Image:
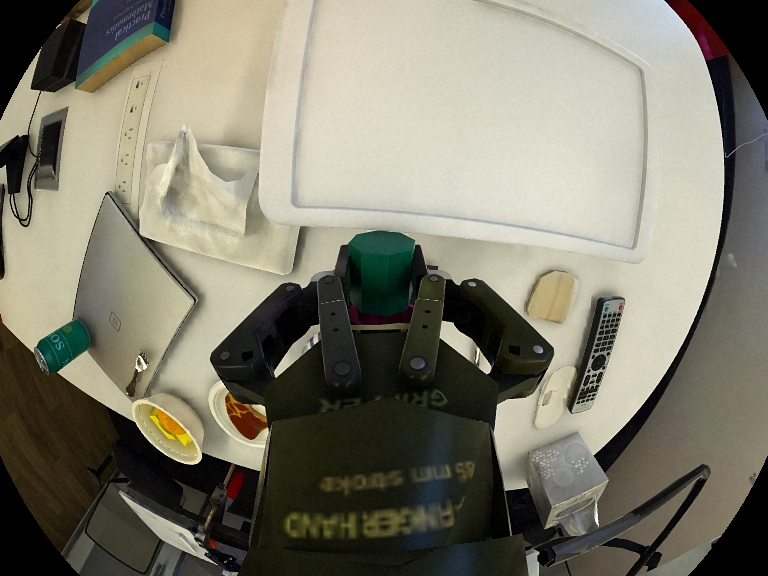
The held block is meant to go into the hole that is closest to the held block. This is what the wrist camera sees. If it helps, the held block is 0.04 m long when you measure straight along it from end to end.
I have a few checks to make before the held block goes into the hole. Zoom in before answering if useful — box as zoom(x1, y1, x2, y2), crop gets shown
zoom(300, 210, 450, 360)
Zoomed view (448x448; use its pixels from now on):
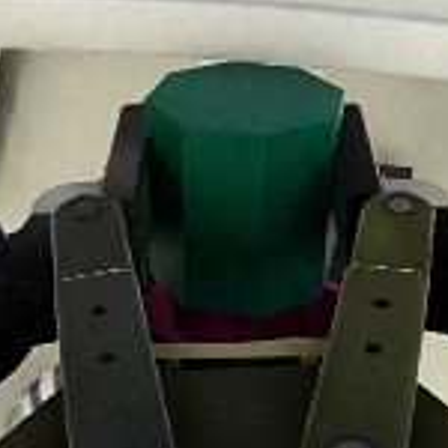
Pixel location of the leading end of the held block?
[242, 265]
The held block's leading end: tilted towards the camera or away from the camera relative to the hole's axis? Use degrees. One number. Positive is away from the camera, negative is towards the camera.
11.5
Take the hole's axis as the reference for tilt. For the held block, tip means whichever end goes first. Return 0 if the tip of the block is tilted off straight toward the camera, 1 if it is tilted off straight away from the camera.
1
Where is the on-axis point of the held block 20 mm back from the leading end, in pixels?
[244, 183]
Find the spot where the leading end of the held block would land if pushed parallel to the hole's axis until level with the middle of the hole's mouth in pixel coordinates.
[241, 298]
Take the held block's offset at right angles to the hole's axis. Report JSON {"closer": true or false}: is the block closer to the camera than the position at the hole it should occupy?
{"closer": false}
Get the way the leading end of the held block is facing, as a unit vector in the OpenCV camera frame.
[-0.02, 0.86, 0.51]
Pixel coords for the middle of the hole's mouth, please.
[251, 305]
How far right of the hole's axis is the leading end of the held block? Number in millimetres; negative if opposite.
-2.1
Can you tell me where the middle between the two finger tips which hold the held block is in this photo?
[244, 143]
